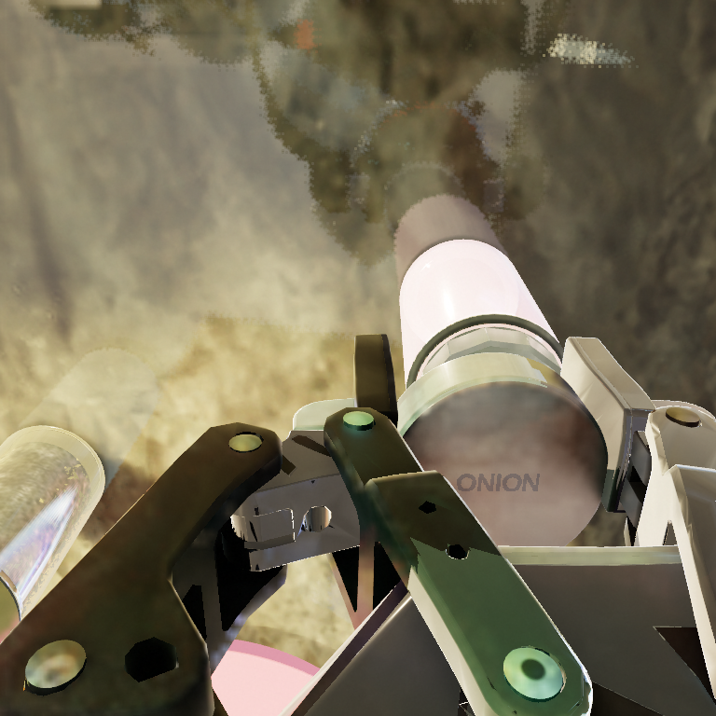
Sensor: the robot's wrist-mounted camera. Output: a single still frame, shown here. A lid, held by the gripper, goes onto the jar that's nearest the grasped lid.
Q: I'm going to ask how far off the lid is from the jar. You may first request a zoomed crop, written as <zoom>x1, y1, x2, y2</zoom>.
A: <zoom>240, 230, 610, 600</zoom>
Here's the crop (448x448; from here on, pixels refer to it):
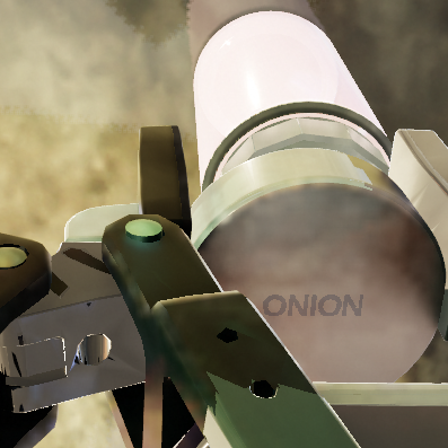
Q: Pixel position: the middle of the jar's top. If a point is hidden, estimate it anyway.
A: (309, 219)
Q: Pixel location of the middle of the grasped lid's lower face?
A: (296, 265)
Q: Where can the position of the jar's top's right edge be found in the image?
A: (401, 194)
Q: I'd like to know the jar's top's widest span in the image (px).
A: 185 px
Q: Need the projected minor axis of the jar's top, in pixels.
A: 162 px
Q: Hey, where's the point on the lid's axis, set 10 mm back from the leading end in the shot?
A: (308, 295)
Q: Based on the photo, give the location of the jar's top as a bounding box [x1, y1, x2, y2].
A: [217, 134, 401, 297]
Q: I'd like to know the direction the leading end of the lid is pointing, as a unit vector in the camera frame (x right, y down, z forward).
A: [-0.04, -0.38, 0.93]
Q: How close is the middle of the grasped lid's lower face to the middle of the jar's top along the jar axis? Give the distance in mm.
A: 28.8 mm
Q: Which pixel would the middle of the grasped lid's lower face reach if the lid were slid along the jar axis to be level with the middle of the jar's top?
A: (278, 192)
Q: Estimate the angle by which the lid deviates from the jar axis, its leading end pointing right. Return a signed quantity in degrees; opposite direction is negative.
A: -4
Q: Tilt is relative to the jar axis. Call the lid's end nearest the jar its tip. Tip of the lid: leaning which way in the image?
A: Left
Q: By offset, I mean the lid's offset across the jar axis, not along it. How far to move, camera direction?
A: 7.6 mm away from the camera.
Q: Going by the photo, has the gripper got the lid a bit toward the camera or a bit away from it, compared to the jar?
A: A bit toward the camera, 7.6 mm.
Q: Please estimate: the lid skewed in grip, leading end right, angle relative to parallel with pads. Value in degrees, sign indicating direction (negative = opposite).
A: 0
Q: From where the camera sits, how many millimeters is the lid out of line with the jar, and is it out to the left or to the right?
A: 4.6 mm, to the left
